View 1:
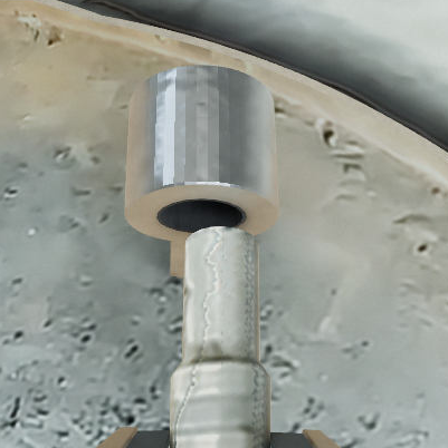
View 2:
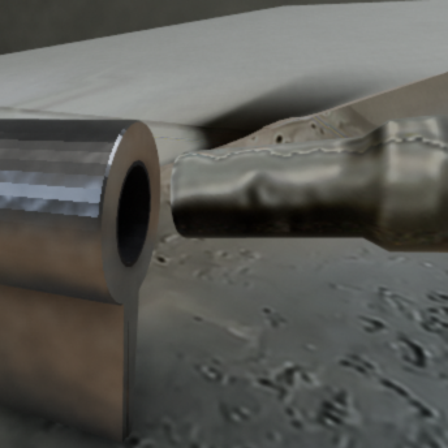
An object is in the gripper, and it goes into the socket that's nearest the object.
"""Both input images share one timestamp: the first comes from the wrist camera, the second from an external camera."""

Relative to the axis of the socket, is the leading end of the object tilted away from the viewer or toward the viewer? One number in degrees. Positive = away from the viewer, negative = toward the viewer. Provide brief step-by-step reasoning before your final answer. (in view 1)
If it were straight, the object would be seen about 68° from end-on
It's seen about 61° from end-on
Its back end leans 68 - 61 = 7° toward the viewer, so its leading end points away from the viewer
So: 7

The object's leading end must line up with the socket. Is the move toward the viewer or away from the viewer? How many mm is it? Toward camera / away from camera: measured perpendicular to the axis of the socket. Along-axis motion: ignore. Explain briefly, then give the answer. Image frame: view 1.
View 1: leading end at (221, 242), socket at (201, 217)
View 2: leading end at (182, 195), socket at (134, 214)
Let g be the gap along the axis, d the offset away from view 1's camera, and s the offset to the right in view 1
s ≈ 4.9 mm
In view 1 it looks 6.7 mm out along the axis: 0.91 g + 0.41 d - 0.01 s = 6.7
In view 2 it looks -4.8 mm across the axis (down is positive): 0.92 d - 0.4 s = -4.8
Solving: g = 8.8 mm, d = -3.1 mm
So: 3.1 mm away

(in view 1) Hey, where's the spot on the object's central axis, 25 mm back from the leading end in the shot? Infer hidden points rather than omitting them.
(221, 334)

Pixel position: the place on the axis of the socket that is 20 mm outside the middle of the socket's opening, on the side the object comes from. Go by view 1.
(201, 287)

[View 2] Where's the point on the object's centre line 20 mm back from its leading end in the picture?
(287, 191)

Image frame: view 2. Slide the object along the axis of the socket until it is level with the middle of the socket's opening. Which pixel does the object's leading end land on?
(141, 192)

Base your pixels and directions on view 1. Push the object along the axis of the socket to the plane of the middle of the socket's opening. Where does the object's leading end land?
(221, 212)
